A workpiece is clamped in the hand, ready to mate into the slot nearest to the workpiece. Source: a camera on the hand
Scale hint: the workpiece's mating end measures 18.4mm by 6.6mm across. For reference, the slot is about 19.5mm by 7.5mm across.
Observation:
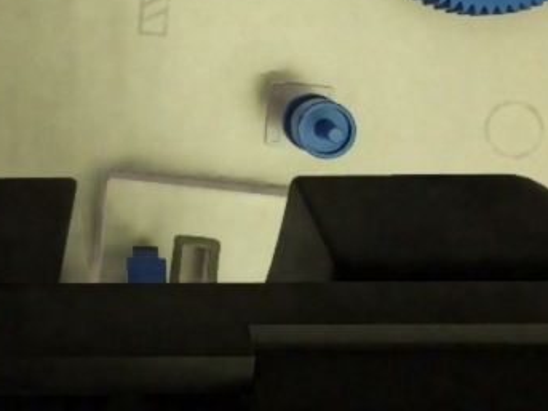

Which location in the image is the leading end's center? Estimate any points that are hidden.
[144, 280]
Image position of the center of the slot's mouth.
[193, 283]
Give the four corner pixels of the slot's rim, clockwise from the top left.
[182, 244], [211, 247], [203, 322], [175, 319]
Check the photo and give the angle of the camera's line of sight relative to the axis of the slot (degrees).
21
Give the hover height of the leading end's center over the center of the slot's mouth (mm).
1.2
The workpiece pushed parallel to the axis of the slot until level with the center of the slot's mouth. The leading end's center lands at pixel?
[144, 278]
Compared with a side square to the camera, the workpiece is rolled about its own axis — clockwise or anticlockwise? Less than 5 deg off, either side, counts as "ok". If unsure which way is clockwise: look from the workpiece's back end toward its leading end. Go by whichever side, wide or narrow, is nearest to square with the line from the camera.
ok
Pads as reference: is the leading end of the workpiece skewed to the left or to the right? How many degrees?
Unclear from this view: somewhere between 38 deg left and 51 deg right. A closer look or another angle would help.
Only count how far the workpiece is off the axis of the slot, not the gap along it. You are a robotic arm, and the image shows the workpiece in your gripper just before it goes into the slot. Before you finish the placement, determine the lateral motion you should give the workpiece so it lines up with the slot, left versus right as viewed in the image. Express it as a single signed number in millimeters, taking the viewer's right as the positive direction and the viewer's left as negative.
+12.4 mm
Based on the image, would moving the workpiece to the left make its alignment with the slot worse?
Yes
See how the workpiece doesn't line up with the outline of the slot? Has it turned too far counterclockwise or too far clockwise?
counterclockwise
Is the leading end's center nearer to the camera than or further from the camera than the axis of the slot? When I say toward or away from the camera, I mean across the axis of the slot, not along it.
nearer
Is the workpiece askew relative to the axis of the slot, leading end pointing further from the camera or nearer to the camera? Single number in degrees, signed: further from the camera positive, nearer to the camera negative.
-6
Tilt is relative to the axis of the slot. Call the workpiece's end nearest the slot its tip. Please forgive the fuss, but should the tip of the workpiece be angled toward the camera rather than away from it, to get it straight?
No
